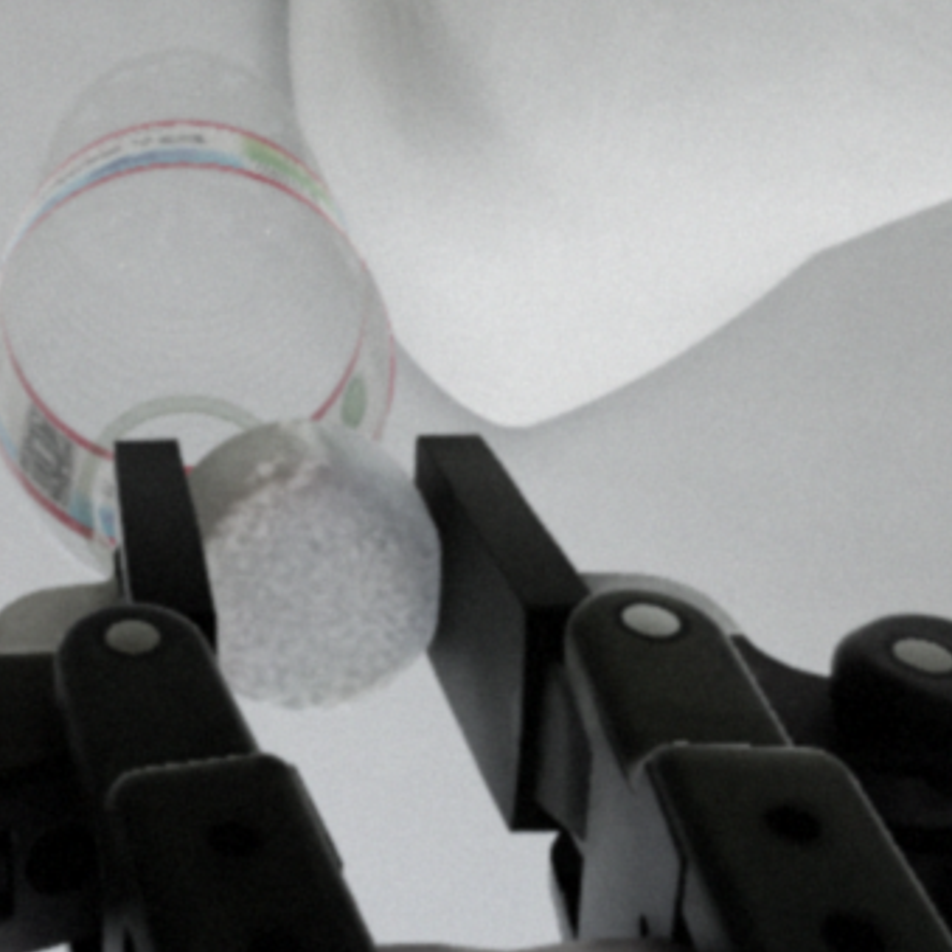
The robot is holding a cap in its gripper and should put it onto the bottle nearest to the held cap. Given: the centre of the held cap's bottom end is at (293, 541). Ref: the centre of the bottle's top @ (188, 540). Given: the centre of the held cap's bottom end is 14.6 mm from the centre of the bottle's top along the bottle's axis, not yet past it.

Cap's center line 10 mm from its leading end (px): (310, 587)
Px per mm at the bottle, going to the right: 8.5
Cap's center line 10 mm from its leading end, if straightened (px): (301, 587)
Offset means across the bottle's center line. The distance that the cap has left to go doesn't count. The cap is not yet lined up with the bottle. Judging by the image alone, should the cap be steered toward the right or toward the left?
Toward the left
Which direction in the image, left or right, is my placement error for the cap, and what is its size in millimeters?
Right, 11.7 mm
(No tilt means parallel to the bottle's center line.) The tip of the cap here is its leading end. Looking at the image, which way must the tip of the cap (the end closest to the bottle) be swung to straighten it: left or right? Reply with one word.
right
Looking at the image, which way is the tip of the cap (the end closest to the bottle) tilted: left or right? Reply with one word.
left
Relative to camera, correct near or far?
Far
